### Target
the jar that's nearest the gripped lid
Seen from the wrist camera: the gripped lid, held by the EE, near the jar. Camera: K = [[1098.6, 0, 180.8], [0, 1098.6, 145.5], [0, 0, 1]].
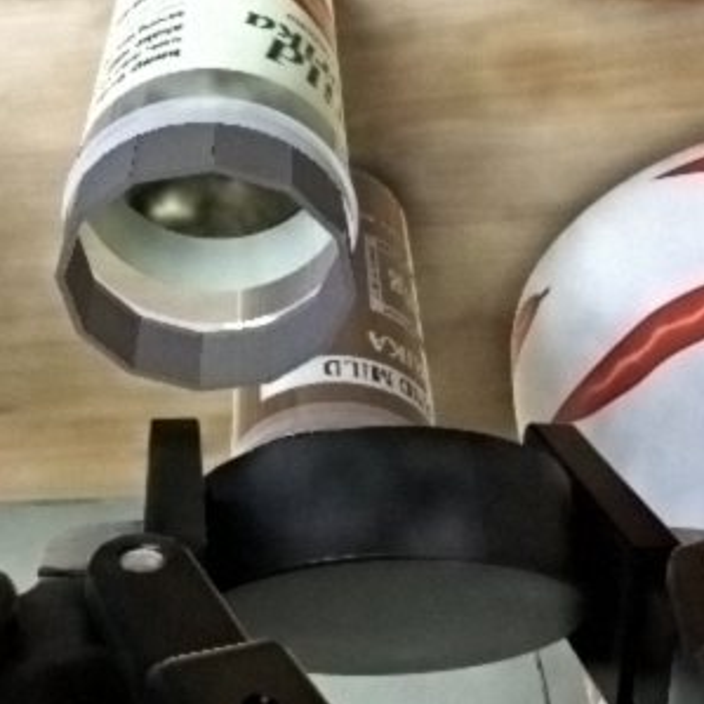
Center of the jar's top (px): (205, 286)
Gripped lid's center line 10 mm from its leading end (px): (382, 582)
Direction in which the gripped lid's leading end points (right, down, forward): [0.00, -0.78, 0.63]
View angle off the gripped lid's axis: 69°
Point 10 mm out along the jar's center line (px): (201, 333)
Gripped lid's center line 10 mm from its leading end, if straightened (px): (380, 571)
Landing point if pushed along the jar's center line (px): (359, 357)
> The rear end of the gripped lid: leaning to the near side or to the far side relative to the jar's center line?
Far side
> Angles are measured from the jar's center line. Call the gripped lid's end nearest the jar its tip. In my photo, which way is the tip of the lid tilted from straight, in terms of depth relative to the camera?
Toward the camera
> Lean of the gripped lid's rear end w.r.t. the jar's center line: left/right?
Right
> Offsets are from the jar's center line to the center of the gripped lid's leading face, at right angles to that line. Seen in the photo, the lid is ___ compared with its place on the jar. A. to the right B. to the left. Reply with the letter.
A
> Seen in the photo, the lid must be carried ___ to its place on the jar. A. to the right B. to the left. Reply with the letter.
B
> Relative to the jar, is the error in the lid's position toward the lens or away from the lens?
Away from the lens
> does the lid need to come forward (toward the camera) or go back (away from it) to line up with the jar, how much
forward, 15.0 mm
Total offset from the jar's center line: 27.7 mm
